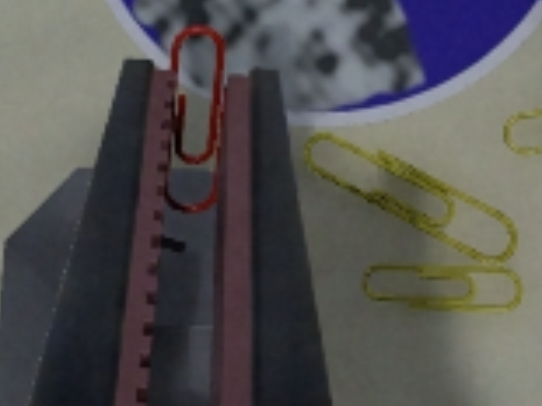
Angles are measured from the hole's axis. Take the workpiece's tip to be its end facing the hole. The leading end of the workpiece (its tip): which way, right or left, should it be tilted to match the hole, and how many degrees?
Left, 3°
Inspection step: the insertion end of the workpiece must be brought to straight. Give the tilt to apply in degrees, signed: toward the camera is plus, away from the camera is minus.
8°
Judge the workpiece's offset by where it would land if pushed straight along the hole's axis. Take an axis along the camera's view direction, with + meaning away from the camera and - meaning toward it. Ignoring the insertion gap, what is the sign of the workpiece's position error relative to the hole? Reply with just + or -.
-
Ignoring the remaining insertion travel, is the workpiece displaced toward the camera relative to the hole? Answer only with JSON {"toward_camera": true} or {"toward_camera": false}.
{"toward_camera": true}
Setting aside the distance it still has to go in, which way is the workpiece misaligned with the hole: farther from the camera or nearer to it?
Nearer
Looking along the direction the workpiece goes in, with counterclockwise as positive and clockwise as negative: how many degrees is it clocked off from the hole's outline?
23°
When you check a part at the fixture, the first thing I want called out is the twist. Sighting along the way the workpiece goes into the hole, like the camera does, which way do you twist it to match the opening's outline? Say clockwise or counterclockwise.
clockwise
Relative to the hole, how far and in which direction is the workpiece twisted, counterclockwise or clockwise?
It's twisted 23° counterclockwise.
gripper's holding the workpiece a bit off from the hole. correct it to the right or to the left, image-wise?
to the left
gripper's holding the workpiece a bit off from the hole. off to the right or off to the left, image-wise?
to the right
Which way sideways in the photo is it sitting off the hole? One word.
right
